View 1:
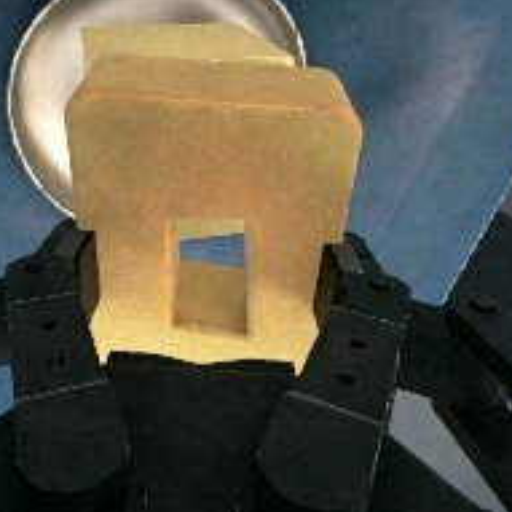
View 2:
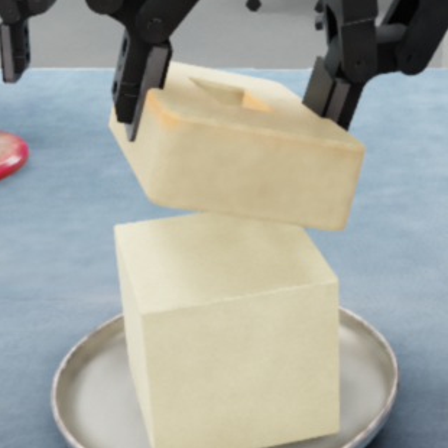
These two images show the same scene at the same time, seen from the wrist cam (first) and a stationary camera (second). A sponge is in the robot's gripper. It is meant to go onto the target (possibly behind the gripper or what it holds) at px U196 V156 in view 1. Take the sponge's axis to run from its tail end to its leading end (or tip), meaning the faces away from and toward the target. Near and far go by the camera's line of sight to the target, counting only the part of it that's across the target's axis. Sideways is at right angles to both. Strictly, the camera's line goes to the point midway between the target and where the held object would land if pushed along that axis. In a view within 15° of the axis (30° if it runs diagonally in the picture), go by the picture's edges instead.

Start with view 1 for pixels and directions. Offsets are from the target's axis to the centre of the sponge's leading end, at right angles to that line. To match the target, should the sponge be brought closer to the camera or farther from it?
Closer
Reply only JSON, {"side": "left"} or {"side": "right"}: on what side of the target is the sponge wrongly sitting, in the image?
{"side": "left"}
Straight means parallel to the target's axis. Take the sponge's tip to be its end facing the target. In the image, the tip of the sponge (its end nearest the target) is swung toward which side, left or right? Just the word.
right
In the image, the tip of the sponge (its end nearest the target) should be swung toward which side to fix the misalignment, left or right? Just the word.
left
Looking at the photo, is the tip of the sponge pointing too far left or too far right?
It's pointing too far right.
